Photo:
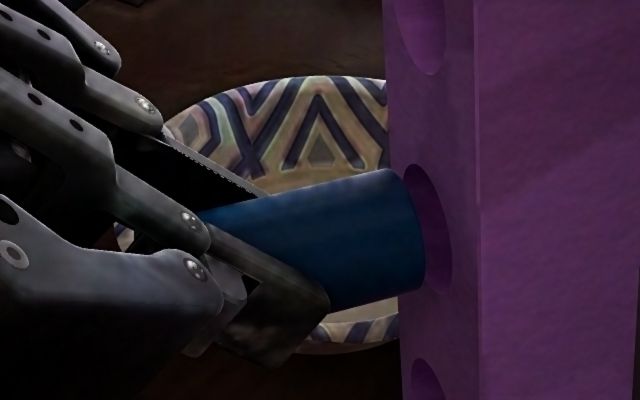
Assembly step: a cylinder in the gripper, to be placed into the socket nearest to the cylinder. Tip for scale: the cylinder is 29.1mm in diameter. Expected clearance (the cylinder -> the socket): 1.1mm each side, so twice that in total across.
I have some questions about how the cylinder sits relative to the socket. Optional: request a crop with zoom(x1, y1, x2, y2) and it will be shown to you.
zoom(200, 90, 490, 380)
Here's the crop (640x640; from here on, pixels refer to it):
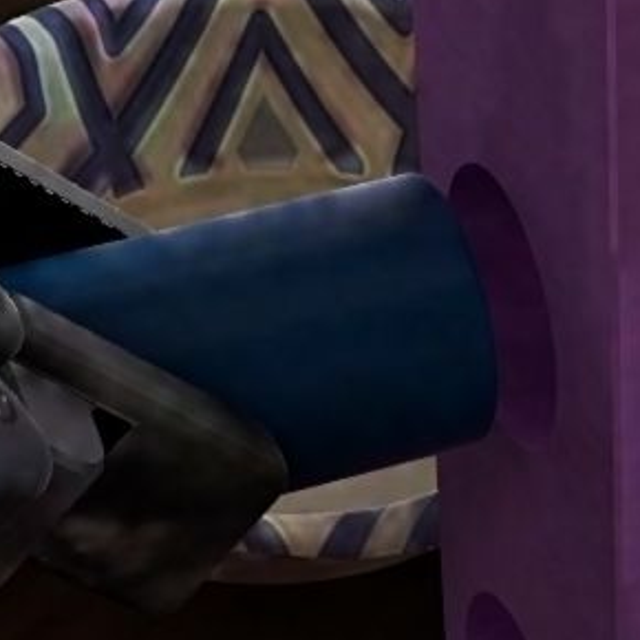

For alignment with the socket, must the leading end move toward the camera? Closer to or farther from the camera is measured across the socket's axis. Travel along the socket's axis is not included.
no

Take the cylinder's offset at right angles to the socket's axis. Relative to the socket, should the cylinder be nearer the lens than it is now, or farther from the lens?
Farther

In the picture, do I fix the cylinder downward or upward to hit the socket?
Fix it downward in the picture.

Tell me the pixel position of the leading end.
(449, 307)

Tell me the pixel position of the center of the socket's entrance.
(499, 307)

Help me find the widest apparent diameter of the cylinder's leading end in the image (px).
279 px

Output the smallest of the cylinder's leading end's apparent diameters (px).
80 px

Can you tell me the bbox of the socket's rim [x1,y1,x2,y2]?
[445, 162, 557, 450]

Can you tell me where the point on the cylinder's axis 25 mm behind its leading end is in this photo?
(221, 363)

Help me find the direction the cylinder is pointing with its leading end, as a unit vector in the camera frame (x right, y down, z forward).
[0.95, -0.22, 0.23]

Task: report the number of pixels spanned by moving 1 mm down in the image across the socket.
9.4

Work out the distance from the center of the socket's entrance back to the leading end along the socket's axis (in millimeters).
6.8 mm

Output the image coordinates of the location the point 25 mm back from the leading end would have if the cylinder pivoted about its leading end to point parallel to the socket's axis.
(220, 359)

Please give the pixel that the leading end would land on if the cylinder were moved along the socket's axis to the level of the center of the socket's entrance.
(509, 293)

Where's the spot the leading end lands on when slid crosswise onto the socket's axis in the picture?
(439, 321)
